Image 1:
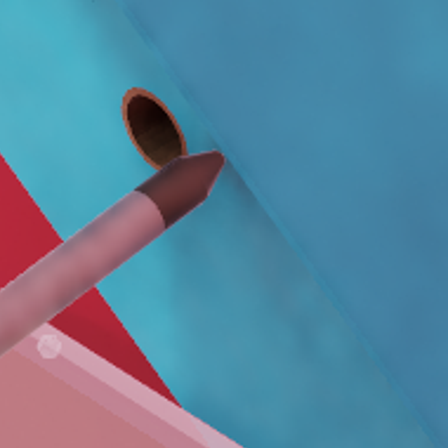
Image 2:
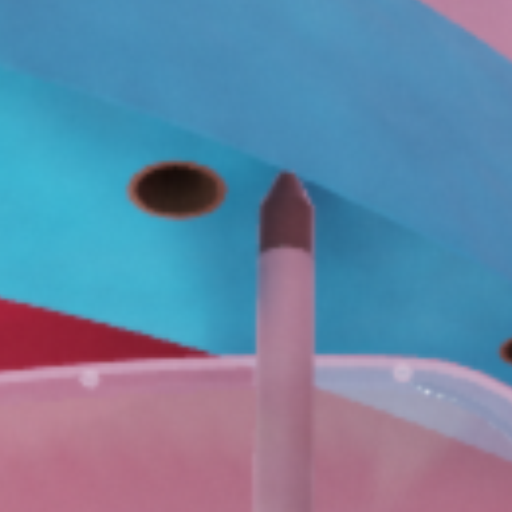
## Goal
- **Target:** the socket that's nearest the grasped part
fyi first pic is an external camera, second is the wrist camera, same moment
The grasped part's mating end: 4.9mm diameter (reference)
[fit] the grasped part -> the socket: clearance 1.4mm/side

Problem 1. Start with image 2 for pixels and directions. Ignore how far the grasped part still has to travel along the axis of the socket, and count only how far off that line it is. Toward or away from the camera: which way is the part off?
Toward the camera

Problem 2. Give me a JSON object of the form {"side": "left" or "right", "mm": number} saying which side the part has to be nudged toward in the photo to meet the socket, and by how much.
{"side": "left", "mm": 10}

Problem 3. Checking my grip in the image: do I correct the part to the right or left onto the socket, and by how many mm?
Left, 10 mm

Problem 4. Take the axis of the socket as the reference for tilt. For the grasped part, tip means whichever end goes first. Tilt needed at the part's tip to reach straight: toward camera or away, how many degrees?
Away, 7.2°
